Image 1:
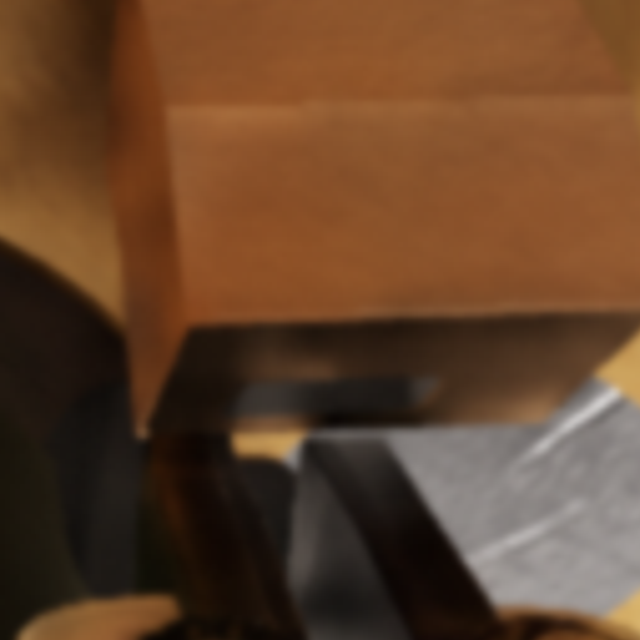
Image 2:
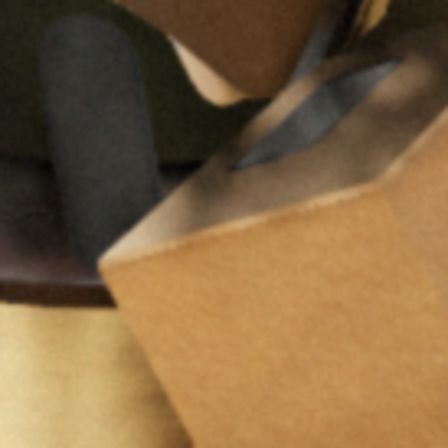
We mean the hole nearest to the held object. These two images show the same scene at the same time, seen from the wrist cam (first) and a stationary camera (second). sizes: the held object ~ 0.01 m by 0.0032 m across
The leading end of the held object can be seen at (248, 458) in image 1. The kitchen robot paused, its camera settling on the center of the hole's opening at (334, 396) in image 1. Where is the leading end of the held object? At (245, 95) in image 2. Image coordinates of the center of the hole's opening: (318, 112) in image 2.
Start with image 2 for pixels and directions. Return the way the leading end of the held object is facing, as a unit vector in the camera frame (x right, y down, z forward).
[0.43, 0.90, 0.11]
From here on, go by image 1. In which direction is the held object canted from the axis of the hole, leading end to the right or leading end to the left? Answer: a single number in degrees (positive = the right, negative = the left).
3
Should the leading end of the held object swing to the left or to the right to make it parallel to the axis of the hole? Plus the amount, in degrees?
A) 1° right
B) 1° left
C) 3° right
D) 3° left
D
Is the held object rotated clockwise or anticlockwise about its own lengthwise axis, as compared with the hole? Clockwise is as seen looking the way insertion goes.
anticlockwise
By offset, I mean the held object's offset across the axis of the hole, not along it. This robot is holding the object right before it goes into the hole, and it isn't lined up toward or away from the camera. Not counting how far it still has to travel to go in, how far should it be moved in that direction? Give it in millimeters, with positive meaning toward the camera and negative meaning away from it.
+9.8 mm
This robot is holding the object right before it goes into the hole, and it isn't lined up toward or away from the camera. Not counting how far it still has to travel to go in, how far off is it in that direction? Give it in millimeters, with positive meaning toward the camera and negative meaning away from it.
-9.8 mm
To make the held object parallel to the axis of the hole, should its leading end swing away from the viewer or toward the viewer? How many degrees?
0°
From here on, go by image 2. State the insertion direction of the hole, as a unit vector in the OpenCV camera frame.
[0.44, 0.88, 0.16]
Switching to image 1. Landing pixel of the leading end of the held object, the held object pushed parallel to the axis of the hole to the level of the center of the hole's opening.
(246, 437)
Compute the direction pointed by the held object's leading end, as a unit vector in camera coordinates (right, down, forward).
[0.01, -0.93, 0.37]
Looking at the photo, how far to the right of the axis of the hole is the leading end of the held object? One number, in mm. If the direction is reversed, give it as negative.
-7.7
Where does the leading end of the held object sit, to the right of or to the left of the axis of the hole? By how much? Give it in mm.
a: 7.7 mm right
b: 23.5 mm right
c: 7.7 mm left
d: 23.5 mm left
c
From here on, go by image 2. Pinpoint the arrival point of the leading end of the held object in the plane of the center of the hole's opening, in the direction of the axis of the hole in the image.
(255, 113)
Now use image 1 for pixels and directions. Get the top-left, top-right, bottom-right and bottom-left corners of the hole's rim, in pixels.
(248, 383), (444, 376), (415, 409), (229, 416)
